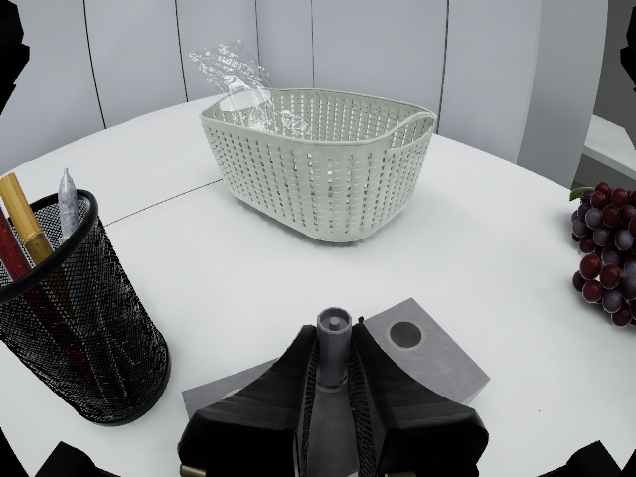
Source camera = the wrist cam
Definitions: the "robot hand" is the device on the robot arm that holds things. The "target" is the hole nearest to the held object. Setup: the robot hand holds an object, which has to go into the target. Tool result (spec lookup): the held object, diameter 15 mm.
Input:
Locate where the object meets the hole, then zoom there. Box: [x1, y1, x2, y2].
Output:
[270, 280, 410, 420]
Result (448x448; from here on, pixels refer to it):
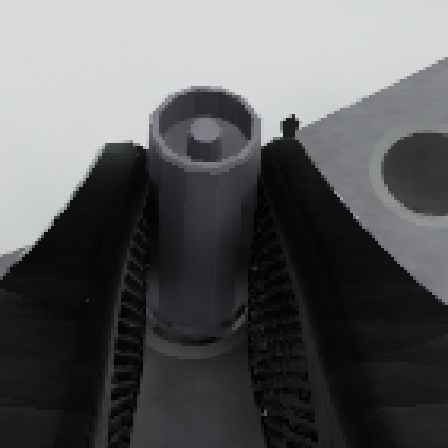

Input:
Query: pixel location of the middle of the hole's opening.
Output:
(193, 294)

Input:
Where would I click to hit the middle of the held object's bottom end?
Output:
(196, 292)

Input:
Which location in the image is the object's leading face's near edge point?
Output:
(195, 339)

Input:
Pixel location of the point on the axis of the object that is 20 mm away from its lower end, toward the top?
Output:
(201, 210)

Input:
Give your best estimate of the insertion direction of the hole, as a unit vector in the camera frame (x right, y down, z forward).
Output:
[0.02, 0.80, 0.60]

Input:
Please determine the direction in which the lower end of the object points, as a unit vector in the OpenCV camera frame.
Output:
[0.01, 0.82, 0.57]

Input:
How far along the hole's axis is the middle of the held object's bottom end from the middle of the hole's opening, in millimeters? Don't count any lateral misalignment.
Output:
5.0 mm

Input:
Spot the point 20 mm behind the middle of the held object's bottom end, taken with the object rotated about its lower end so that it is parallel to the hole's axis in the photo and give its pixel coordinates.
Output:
(198, 214)

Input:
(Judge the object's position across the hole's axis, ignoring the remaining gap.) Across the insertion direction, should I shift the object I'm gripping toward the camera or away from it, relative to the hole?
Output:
I should shift it away from the camera.

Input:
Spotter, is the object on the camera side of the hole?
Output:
Yes

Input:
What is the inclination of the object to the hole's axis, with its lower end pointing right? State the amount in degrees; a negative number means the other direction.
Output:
-1

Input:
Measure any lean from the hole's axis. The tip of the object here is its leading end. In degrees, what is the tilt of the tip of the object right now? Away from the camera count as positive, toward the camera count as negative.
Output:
-2°

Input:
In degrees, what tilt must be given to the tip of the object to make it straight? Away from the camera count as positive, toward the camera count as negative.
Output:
+2°
